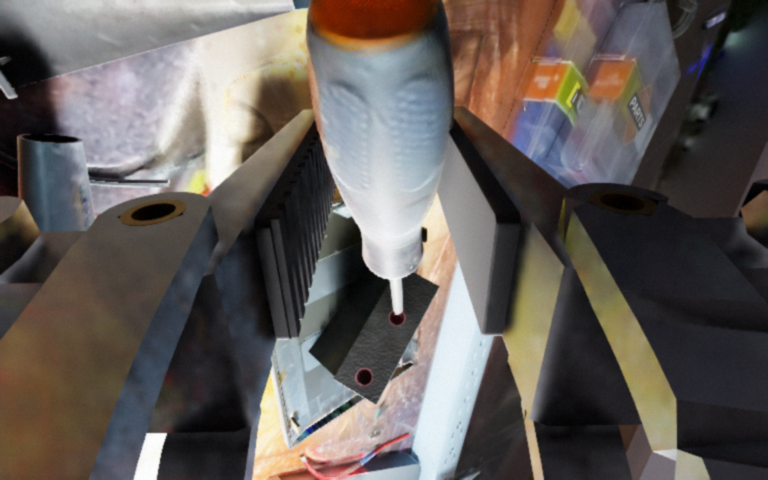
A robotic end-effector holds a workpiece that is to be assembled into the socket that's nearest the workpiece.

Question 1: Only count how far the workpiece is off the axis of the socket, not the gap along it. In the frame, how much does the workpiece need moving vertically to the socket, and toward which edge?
2.2 mm, toward the bottom edge

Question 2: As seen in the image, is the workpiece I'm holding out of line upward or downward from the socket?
upward

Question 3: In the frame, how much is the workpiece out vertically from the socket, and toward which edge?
2.2 mm, toward the top edge

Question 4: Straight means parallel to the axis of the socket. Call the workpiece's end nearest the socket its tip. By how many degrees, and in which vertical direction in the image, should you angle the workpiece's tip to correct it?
8° up

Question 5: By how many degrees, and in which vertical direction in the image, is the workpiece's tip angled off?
8° down

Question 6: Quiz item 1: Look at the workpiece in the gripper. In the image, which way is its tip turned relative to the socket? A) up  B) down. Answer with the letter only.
B

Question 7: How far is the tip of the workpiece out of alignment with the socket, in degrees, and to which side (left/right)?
3 degrees, right
